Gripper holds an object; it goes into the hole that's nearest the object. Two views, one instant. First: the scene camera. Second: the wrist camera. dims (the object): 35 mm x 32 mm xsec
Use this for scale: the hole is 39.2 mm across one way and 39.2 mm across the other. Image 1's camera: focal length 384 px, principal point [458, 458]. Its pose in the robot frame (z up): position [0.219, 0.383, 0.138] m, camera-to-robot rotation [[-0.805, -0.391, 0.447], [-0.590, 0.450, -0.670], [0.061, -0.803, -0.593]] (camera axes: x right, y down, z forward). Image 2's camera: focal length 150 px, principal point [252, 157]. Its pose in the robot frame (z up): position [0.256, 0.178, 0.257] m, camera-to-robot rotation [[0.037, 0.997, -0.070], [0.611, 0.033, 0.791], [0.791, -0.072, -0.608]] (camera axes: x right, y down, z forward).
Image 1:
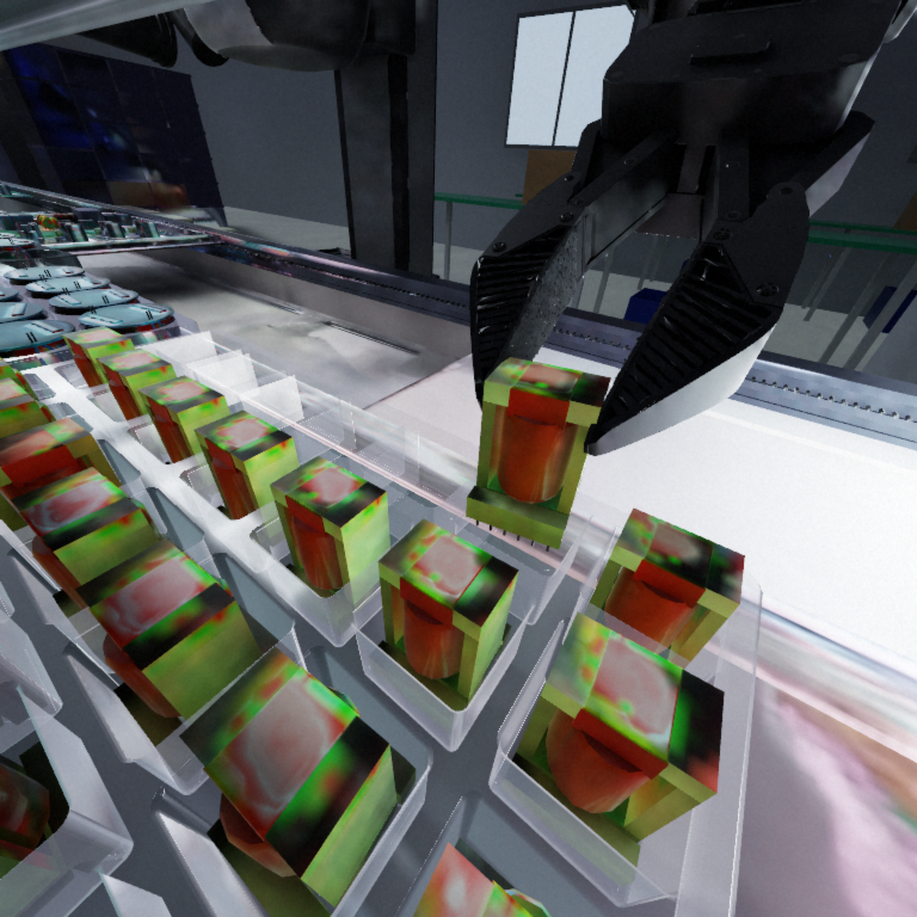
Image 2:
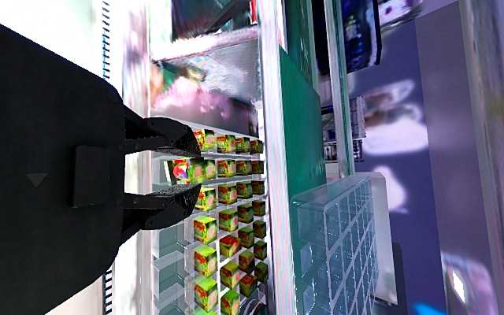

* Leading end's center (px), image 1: [524, 509]
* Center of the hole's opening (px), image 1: [525, 515]
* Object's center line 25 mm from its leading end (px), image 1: [534, 455]
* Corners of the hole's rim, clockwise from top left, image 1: [450, 520], [506, 468], [596, 510], [551, 579]
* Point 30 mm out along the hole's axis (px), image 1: [540, 450]
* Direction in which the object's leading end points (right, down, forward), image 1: [-0.03, 0.79, 0.61]
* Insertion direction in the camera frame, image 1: [-0.06, 0.80, 0.59]
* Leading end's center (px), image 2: [176, 170]
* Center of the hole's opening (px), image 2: [175, 170]
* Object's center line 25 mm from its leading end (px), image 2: [186, 170]
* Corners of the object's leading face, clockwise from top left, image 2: [163, 163], [185, 159], [188, 176], [167, 182]
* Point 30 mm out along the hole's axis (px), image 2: [186, 169]
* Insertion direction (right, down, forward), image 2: [-0.79, 0.07, 0.61]
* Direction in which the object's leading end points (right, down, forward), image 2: [-0.81, 0.06, 0.58]
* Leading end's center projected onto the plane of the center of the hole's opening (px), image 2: [175, 170]
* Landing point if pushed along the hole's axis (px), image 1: [522, 516]

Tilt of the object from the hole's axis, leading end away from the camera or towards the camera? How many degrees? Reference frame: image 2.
2° towards

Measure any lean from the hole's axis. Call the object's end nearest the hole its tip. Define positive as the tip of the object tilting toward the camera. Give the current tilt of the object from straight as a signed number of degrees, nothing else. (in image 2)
2

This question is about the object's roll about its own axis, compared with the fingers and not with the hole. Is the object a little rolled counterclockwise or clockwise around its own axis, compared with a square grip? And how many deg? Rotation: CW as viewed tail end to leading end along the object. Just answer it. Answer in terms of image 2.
11° counterclockwise

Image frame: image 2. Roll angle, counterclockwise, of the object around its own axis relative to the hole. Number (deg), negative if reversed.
+11

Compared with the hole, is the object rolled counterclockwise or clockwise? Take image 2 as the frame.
Counterclockwise
